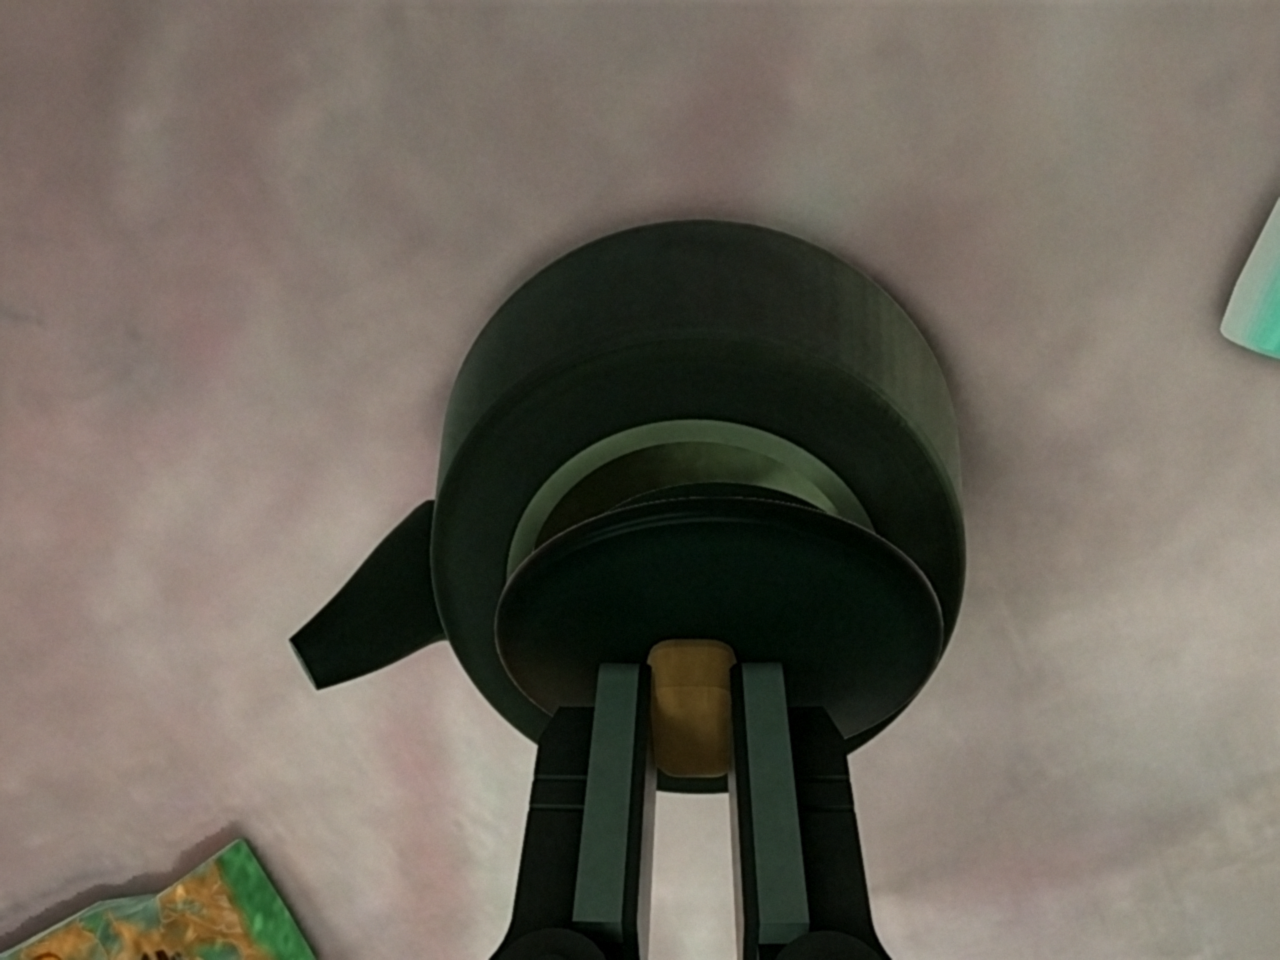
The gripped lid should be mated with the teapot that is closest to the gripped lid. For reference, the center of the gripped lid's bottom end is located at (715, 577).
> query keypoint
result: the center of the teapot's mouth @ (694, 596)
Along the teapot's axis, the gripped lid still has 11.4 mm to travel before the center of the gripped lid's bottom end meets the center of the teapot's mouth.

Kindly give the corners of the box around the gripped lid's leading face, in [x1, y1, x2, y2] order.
[570, 480, 863, 656]
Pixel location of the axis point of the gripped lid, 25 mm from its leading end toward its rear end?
(716, 733)
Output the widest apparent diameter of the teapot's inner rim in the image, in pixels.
335 px
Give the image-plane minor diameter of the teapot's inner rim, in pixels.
289 px
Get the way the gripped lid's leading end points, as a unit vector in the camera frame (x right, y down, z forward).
[0.04, -0.75, 0.66]
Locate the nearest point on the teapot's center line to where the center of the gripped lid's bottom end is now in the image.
(693, 635)
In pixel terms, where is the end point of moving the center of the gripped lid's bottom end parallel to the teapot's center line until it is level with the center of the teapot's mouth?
(715, 540)
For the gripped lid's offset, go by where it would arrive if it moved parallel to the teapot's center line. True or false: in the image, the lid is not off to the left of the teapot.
True
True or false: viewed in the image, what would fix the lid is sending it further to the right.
False
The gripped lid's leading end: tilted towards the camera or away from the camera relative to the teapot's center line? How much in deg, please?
towards, 24 deg
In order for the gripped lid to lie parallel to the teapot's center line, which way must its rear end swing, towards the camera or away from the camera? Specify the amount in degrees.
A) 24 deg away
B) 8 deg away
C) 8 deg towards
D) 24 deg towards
D
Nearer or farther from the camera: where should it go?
farther
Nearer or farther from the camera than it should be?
nearer
